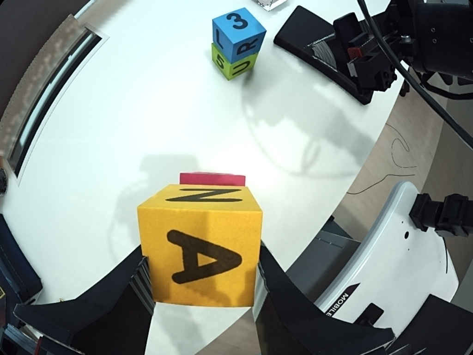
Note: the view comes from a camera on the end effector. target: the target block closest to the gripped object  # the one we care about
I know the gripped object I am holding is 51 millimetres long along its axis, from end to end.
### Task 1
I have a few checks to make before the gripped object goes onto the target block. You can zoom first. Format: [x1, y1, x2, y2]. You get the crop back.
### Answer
[160, 150, 310, 300]
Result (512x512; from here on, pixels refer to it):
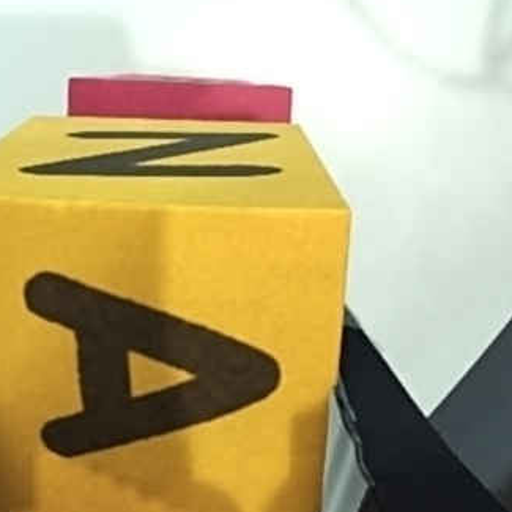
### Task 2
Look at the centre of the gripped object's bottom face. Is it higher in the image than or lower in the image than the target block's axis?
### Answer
lower
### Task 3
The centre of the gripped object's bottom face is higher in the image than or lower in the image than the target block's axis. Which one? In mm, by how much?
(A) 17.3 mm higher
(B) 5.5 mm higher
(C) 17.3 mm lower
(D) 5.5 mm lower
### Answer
D
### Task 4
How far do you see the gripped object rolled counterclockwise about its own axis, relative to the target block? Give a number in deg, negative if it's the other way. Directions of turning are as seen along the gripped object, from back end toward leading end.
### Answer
0.8
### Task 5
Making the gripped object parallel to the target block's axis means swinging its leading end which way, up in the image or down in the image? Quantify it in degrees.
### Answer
down, 6.6°
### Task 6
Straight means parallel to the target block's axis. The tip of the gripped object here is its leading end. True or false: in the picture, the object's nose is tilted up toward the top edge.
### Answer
True
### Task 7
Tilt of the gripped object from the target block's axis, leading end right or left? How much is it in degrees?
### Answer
right, 1.4°
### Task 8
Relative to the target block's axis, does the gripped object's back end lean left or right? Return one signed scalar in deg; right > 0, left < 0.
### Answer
-1.4
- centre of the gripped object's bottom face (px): [163, 247]
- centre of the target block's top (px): [175, 195]
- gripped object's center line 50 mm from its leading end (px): [133, 393]
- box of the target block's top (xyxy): [65, 76, 294, 305]
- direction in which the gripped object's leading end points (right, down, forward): [-0.06, -0.14, 0.99]
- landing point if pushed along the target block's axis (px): [170, 219]
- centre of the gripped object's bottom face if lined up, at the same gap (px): [170, 218]
